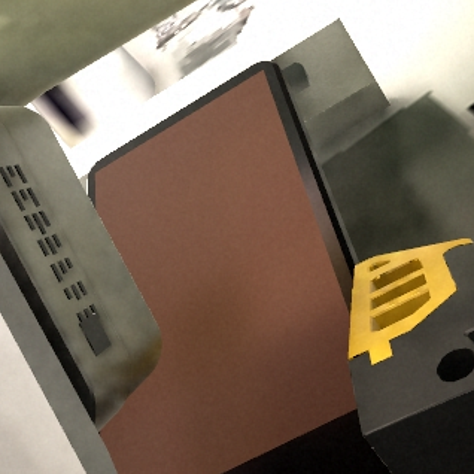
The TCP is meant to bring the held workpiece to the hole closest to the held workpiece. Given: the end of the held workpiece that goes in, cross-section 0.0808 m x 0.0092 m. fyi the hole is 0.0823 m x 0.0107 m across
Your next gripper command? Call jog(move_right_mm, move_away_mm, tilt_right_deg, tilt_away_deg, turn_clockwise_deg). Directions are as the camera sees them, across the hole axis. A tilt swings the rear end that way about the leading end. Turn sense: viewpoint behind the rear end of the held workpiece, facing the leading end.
jog(9.8, 5.5, -6, -11, 0)
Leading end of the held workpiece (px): [181, 118]
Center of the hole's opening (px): [209, 130]
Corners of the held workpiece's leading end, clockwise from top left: [91, 161], [262, 55], [275, 73], [107, 176]
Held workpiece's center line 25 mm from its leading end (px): [189, 160]
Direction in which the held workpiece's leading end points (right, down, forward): [-0.16, -0.62, 0.77]
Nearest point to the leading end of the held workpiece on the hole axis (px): [209, 132]
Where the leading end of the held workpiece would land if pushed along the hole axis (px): [181, 116]
